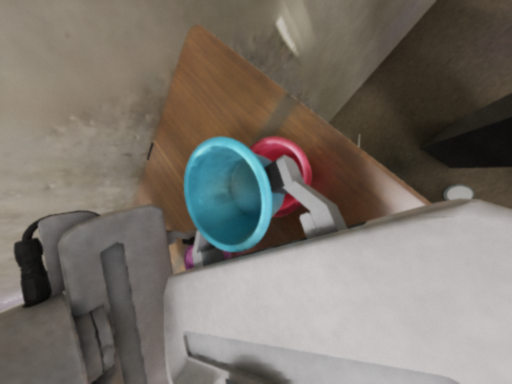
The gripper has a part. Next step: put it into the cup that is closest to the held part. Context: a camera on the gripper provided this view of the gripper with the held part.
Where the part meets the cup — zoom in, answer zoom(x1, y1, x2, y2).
zoom(170, 110, 310, 250)
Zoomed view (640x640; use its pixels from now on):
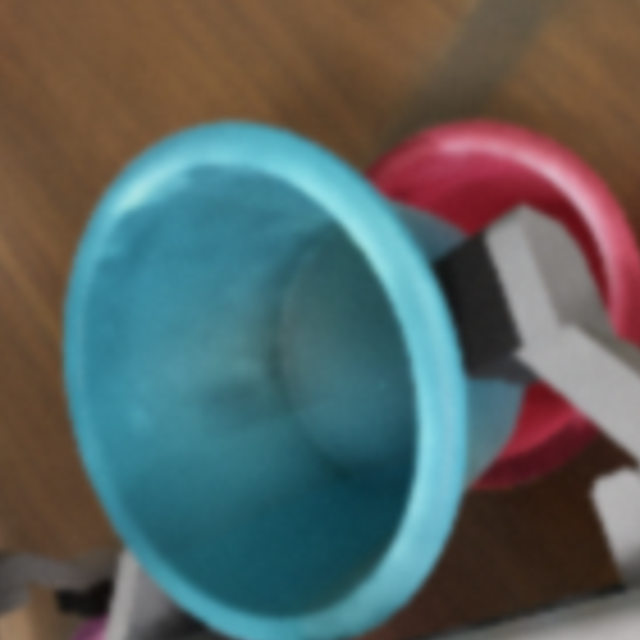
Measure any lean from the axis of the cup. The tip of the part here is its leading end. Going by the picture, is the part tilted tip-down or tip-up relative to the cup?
tip-up
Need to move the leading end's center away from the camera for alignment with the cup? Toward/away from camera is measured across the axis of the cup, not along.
No
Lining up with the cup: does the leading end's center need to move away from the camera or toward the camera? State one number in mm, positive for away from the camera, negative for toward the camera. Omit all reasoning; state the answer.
-11.2
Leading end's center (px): (392, 355)
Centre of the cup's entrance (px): (453, 310)
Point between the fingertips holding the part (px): (304, 354)
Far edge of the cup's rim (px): (330, 329)
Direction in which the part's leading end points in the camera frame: [0.53, -0.16, 0.83]
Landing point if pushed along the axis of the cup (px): (409, 352)
